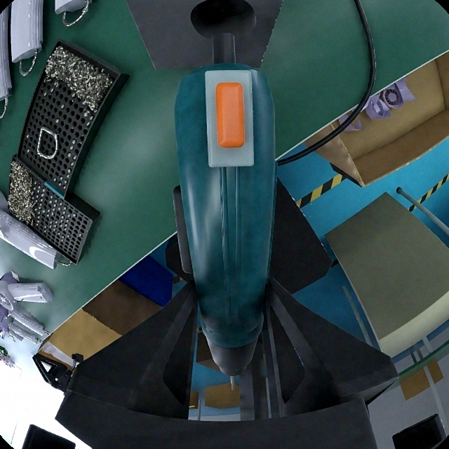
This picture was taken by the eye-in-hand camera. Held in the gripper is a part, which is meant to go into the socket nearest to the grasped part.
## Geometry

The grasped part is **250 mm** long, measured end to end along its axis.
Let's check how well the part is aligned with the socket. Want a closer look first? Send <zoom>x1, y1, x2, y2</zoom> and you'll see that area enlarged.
<zoom>80, 0, 350, 270</zoom>
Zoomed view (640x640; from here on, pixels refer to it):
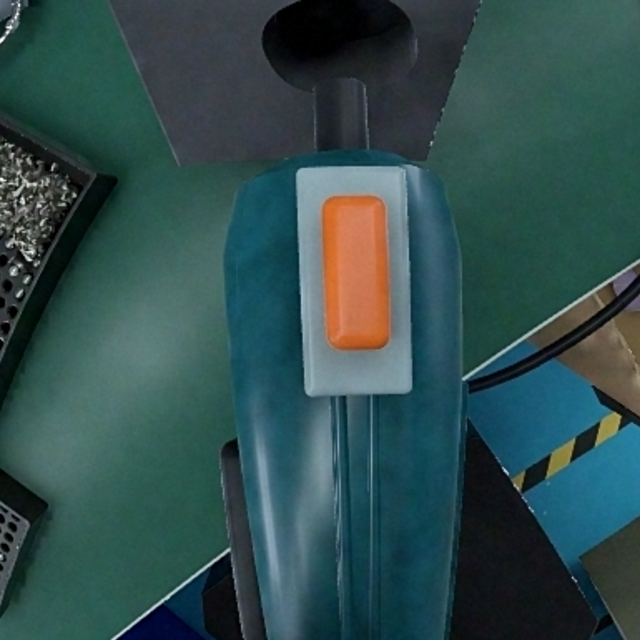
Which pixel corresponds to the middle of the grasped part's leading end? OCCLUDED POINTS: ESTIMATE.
(339, 87)
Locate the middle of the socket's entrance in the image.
(340, 47)
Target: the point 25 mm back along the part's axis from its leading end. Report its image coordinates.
(344, 211)
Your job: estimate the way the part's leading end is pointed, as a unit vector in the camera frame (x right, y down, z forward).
[-0.03, -0.93, -0.38]
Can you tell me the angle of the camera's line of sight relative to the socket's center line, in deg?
40
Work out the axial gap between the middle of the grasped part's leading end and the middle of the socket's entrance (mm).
10.1
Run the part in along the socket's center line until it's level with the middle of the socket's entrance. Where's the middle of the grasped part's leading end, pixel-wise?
(338, 53)
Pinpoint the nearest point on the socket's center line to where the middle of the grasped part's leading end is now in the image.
(341, 80)
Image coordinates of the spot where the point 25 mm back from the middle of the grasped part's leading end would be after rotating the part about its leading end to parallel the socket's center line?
(340, 193)
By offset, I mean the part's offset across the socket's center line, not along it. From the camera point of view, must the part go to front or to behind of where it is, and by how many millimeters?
To front, 1.7 mm
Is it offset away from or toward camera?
Away
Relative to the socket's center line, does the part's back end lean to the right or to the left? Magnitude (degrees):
1° right
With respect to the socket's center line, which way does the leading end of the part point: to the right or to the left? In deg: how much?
1° left
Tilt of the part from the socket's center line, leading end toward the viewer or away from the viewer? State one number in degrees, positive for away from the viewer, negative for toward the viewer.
-17
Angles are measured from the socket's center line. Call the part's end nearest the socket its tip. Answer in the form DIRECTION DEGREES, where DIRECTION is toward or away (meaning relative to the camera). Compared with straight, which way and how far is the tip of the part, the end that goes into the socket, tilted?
toward 17
